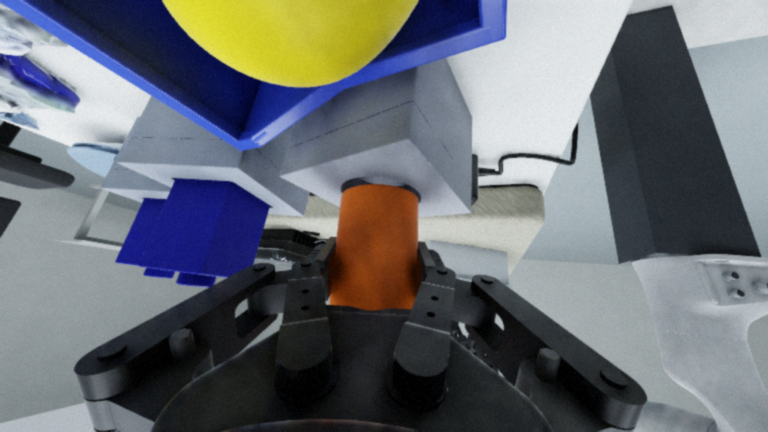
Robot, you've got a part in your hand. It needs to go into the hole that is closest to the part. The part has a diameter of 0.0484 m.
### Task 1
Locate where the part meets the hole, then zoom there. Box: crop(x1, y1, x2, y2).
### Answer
crop(300, 120, 540, 360)
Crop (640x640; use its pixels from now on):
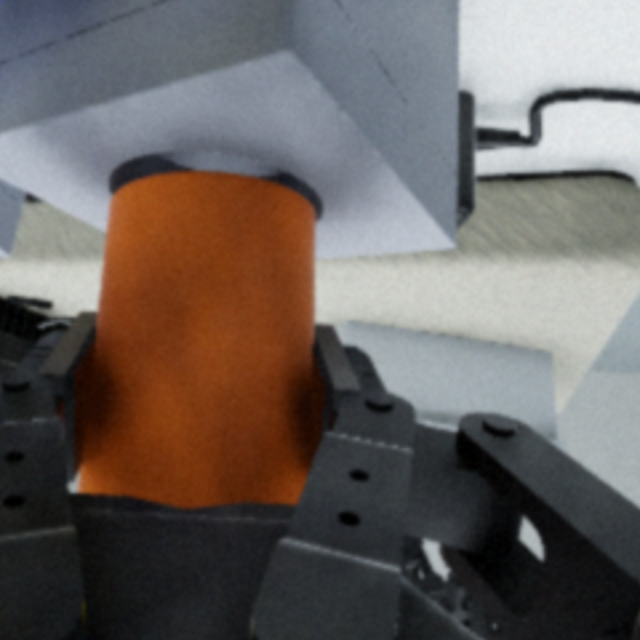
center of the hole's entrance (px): (215, 202)
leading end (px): (212, 213)
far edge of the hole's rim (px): (210, 237)
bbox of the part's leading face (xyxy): [110, 169, 315, 245]
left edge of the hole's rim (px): (108, 187)
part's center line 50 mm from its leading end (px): (199, 431)
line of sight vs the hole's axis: 68 degrees
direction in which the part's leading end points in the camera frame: [0.05, -0.95, 0.30]
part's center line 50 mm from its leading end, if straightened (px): (182, 429)
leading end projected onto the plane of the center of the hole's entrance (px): (215, 194)
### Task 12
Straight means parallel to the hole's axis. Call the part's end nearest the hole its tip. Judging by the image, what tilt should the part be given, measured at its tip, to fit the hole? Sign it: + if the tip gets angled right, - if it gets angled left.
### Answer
4°
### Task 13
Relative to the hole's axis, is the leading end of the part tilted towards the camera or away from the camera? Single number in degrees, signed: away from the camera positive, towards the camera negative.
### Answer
-1
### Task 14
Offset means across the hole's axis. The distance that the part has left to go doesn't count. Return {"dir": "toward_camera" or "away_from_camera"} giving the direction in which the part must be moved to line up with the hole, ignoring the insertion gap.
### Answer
{"dir": "away_from_camera"}
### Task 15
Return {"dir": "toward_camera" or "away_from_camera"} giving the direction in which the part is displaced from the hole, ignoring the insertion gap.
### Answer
{"dir": "toward_camera"}
